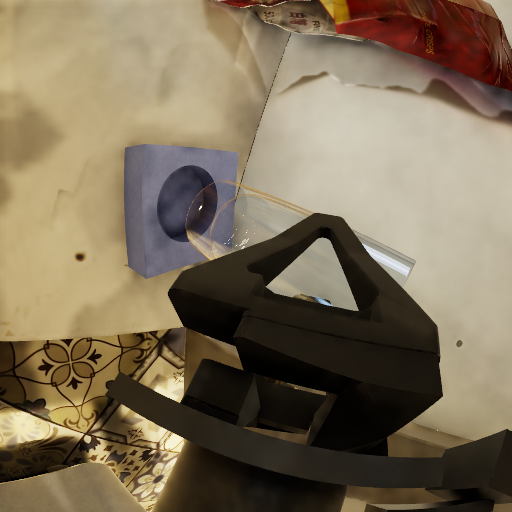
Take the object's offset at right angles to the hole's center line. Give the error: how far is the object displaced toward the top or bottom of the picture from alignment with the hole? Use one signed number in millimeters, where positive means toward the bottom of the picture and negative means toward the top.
+4.7 mm
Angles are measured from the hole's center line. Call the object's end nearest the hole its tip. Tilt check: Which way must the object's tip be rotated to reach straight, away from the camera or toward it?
The tip must be rotated 3° toward the camera.
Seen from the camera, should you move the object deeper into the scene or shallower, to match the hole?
Shallower
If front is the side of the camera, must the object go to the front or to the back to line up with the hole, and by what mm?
To the front, 9.2 mm.
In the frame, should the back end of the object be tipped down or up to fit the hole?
up
